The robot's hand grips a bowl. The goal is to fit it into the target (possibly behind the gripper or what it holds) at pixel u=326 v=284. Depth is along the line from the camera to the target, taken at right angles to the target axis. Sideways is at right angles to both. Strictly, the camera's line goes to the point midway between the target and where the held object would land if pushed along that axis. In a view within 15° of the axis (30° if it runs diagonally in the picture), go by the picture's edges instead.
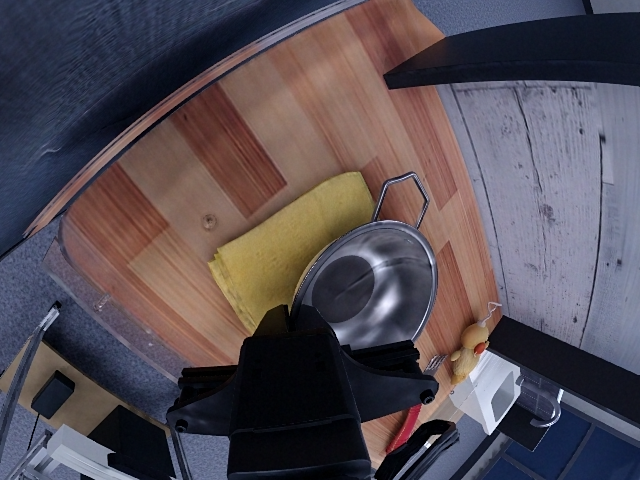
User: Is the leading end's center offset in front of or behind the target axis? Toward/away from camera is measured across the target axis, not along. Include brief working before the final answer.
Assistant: Leading end at (344, 290), target at (326, 284)
Gap along the axis ≈ 5.5 mm
Pushed straight in, it lands at (338, 286)
Its miss has a component of 11.9 px away from the viewer
Scale that way ≈ 1.26 px/mm
Offset = 11.9 / 1.26 = 9.4 mm
So: behind

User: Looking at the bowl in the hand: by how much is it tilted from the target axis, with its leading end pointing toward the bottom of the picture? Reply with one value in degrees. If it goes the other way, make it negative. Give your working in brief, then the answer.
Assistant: Leading end at (344, 290)
30 mm back along its center line: (373, 312)
If it were straight, that would be at (375, 309)
The difference has a component of 3.3 px toward the bottom of the picture
At about 1.87 px/mm, that's 3.3 / 1.87 = 1.8 mm
Its back end leans asin(1.8 / 30) = 3° that way, so its leading end points toward the top of the picture
So: -3
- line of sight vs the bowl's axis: 41°
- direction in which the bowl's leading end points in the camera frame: [-0.46, -0.27, 0.84]
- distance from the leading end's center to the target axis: 10.0 mm
